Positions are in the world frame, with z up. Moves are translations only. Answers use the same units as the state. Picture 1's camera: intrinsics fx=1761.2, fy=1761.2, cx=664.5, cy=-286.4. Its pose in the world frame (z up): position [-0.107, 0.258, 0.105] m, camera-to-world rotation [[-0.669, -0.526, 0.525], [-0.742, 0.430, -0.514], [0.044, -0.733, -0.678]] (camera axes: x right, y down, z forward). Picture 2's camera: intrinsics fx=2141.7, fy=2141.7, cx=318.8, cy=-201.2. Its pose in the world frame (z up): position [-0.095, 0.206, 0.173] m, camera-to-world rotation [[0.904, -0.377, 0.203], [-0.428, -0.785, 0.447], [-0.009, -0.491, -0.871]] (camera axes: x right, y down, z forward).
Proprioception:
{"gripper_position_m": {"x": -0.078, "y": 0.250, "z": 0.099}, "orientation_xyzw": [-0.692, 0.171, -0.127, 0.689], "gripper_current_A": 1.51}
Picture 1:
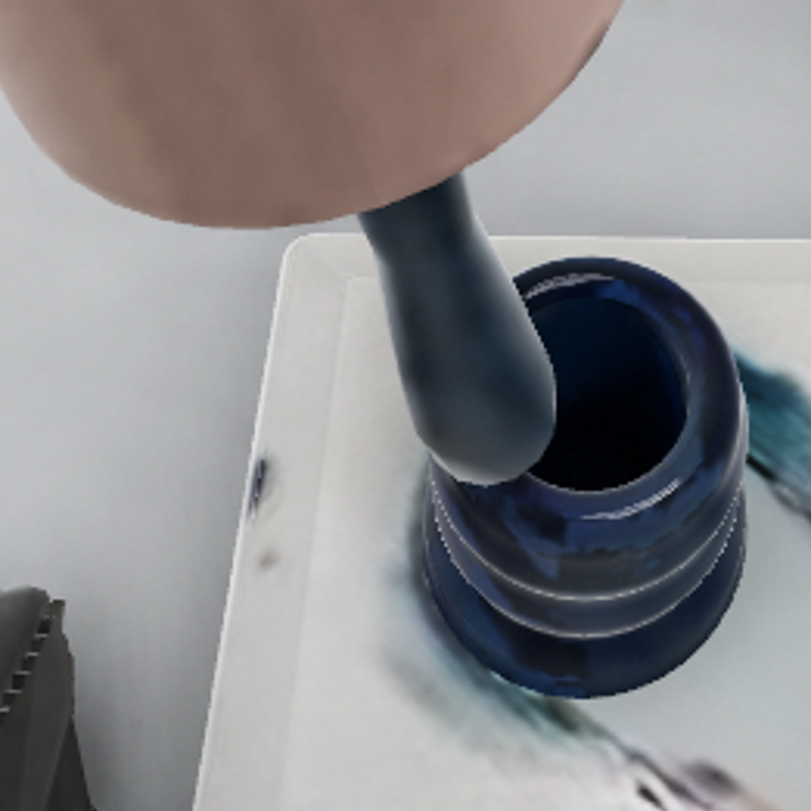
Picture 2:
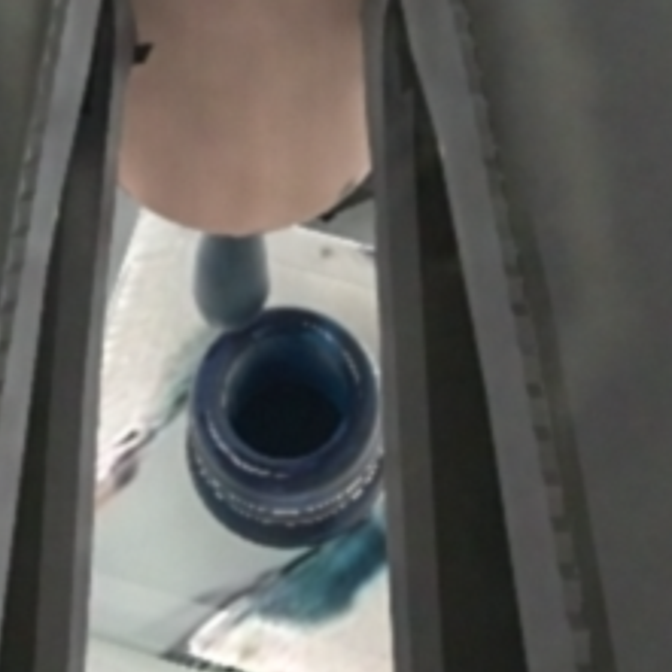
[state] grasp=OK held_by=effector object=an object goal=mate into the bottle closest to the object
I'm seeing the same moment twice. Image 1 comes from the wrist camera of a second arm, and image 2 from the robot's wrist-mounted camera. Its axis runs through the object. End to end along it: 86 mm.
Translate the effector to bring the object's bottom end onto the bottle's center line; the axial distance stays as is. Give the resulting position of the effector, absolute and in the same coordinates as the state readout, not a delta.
{"x": -0.077, "y": 0.245, "z": 0.099}

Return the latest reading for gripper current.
1.51 A
